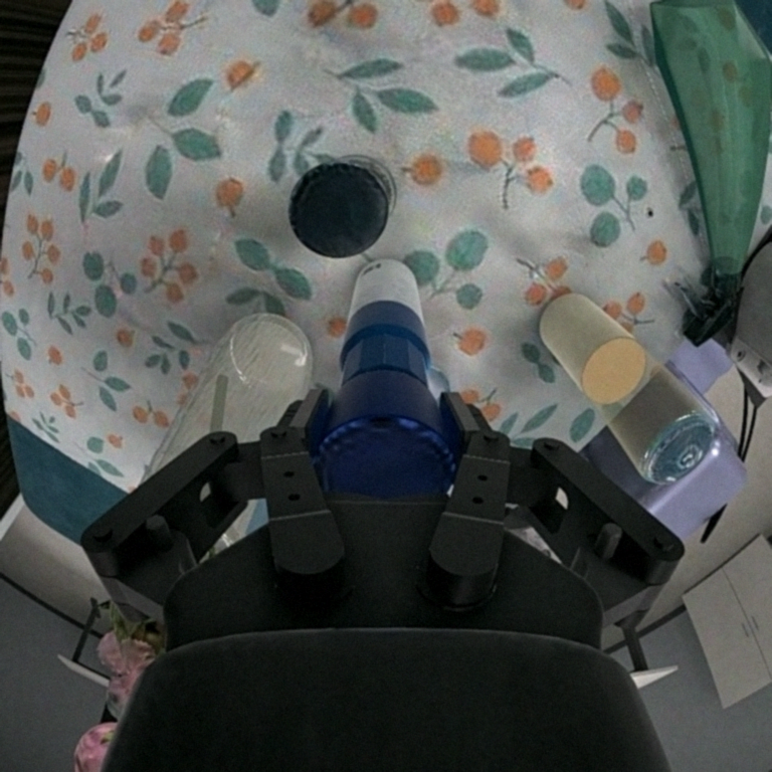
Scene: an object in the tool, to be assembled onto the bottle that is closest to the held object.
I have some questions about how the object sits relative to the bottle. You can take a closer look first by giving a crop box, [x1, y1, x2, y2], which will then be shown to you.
[260, 310, 470, 520]
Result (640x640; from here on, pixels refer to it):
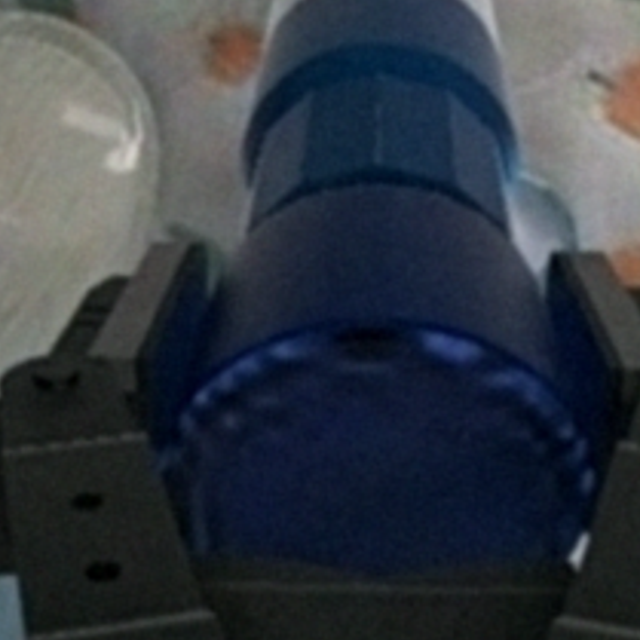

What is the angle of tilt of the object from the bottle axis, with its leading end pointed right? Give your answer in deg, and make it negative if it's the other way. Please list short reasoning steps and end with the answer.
Leading end at (376, 334)
30 mm back along its center line: (375, 482)
If it were straight, that would be at (373, 493)
The difference has a component of 1.6 px right
At about 8.72 px/mm, that's 1.6 / 8.72 = 0.2 mm
Its back end leans asin(0.2 / 30) = 0° that way
Answer: 0

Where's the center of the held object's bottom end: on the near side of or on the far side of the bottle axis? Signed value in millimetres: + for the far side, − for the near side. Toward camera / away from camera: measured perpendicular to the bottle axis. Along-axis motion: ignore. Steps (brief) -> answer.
Leading end at (376, 334), bottle at (377, 293)
Gap along the axis ≈ 9.2 mm
Pushed straight on, it lands at (377, 295)
Its miss has a component of 1.8 px to the far side
Scale that way ≈ 5.74 px/mm
Offset = 1.8 / 5.74 = 0.3 mm
Answer: 0.3

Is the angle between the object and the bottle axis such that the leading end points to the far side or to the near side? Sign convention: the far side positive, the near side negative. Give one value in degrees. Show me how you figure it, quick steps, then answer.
If it were straight, the object would be seen about 38° from end-on
It's seen about 34° from end-on
Its back end leans 38 - 34 = 4° to the near side, so its leading end points to the far side
Answer: 4
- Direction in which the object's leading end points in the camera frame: [0.00, -0.49, 0.87]
